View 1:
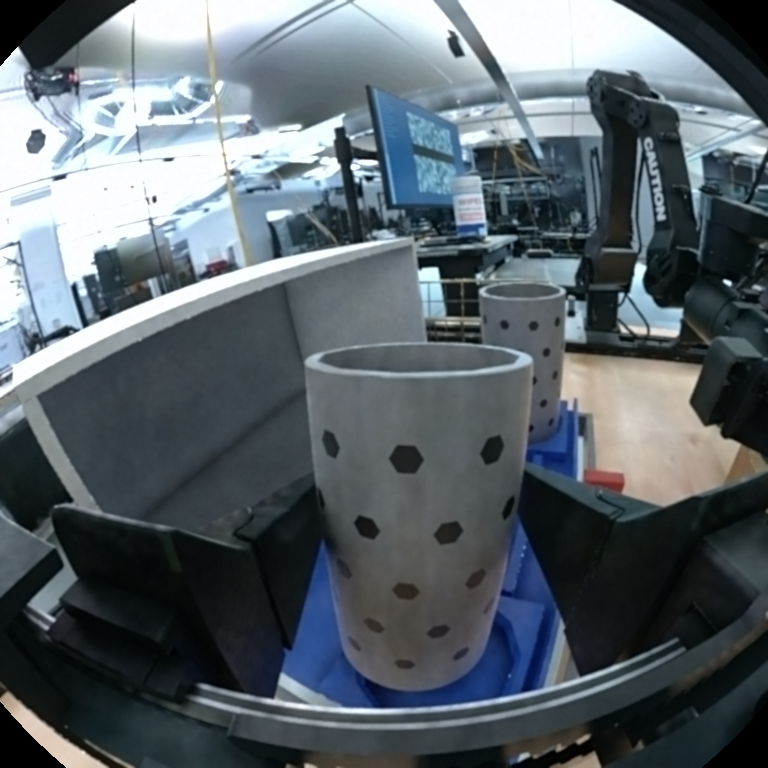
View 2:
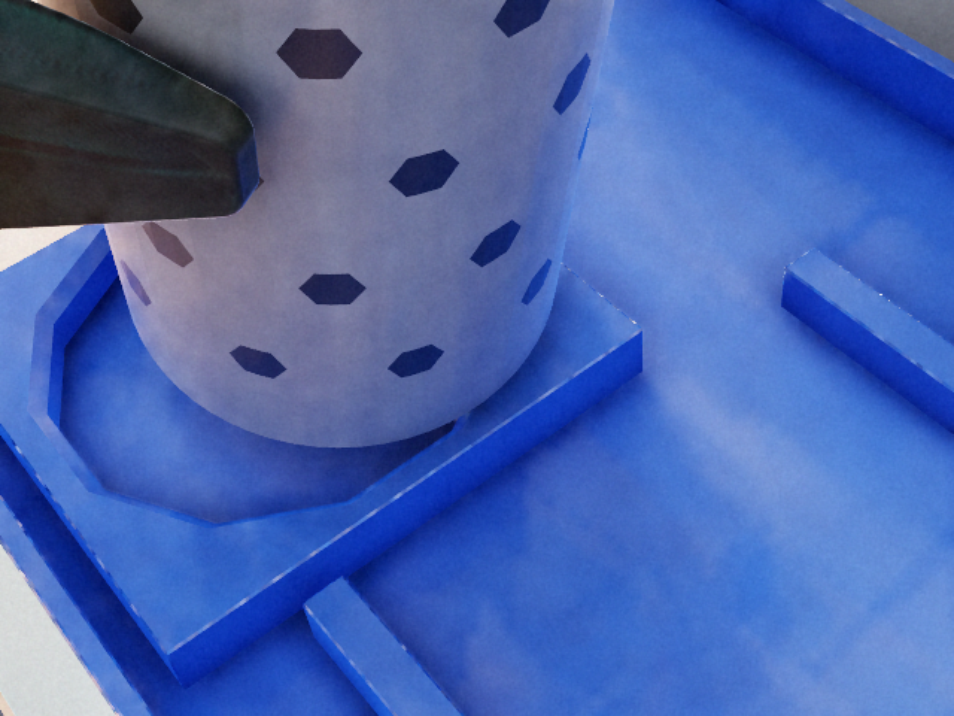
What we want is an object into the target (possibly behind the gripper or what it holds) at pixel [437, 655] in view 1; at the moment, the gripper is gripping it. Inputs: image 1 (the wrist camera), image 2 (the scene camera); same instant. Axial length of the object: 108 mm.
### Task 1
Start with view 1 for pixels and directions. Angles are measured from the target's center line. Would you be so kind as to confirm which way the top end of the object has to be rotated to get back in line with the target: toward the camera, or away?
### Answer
Toward

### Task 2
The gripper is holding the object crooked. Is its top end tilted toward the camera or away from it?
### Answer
away

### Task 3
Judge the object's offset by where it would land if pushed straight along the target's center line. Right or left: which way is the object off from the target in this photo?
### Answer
It's off to the left.

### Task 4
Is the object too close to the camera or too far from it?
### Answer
Too far

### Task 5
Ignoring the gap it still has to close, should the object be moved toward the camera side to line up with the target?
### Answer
Yes

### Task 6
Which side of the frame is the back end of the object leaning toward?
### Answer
Right

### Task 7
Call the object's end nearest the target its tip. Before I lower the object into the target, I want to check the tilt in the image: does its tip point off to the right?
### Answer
No
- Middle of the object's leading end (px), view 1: (414, 630)
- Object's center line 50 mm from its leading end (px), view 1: (417, 539)
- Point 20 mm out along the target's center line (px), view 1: (435, 639)
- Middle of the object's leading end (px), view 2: (342, 252)
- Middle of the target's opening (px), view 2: (267, 321)
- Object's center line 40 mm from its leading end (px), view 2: (334, 55)
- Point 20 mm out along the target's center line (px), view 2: (235, 217)
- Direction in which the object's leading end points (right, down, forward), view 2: [-0.06, 0.48, 0.88]
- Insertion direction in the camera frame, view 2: [0.10, 0.65, 0.76]
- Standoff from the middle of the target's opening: 9 mm
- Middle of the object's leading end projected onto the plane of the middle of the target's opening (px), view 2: (353, 298)
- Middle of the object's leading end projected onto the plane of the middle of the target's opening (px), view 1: (416, 638)

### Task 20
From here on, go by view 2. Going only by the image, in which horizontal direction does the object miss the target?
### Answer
Rightward

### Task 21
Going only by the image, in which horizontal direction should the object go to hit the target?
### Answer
Leftward

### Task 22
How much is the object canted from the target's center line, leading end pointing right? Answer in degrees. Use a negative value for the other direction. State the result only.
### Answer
-5
